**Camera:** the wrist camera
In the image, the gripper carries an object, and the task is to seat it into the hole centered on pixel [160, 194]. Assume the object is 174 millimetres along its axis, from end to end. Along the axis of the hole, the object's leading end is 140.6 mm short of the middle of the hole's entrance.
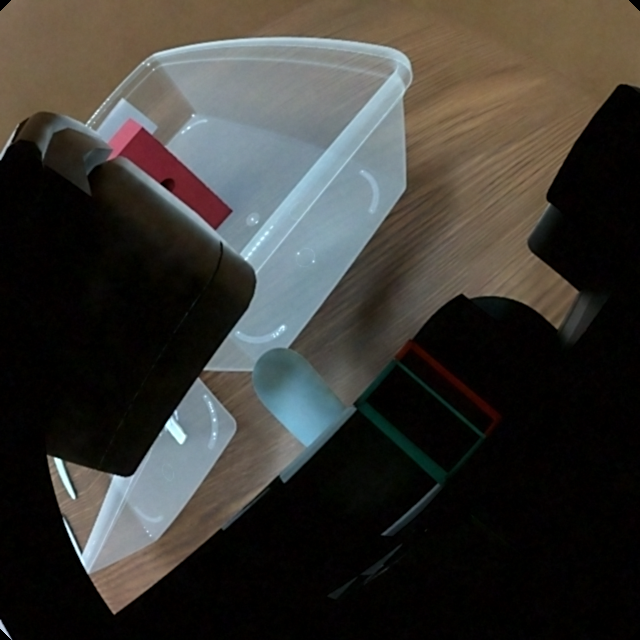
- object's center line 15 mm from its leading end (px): (288, 386)
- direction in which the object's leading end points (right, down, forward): [-0.68, -0.68, 0.27]
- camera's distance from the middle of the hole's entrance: 21.7 cm
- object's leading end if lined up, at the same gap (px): (292, 339)
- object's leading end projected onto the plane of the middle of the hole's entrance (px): (138, 199)
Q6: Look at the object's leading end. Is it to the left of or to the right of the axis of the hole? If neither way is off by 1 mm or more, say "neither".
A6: left
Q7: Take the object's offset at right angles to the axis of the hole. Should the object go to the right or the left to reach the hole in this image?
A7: The right
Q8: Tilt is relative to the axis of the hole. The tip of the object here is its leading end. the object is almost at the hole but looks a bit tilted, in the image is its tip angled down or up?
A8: its tip is angled up.
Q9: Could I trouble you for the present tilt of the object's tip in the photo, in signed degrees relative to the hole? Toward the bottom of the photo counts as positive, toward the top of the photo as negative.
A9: -6°
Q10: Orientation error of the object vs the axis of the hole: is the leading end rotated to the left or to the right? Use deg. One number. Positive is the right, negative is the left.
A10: -1
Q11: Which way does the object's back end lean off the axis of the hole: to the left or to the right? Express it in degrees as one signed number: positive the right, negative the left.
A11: +1
